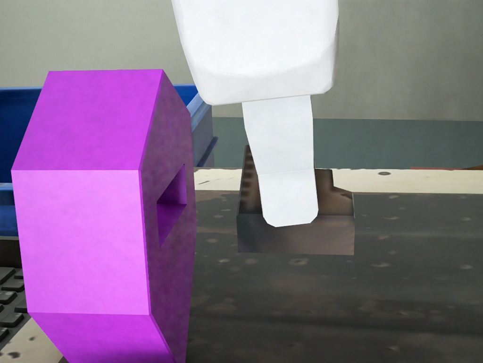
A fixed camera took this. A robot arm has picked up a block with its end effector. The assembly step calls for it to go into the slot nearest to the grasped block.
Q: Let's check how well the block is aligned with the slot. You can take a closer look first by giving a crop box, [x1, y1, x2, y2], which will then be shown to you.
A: [110, 93, 380, 363]
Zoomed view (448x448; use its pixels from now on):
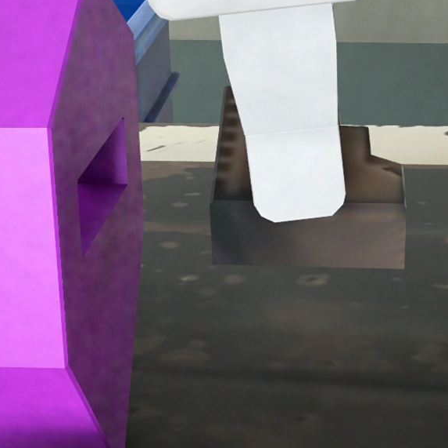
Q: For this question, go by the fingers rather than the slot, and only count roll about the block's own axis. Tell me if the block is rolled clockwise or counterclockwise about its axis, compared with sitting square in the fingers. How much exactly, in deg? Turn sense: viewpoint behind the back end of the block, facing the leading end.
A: 21 degrees counterclockwise
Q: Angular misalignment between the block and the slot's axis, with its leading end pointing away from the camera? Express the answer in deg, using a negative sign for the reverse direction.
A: -3
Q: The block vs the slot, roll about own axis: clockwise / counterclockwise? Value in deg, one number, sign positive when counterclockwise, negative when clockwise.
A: 16
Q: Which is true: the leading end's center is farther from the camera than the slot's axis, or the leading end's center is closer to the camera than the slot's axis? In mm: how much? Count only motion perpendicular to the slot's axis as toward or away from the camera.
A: 1.2 mm farther
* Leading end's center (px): [218, 169]
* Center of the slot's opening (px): [104, 182]
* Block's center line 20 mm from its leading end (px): [308, 170]
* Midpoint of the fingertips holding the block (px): [304, 182]
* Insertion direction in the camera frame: [-0.99, 0.00, 0.14]
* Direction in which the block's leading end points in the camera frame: [-1.00, 0.00, 0.08]
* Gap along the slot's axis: 25.7 mm
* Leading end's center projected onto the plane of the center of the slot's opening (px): [105, 169]
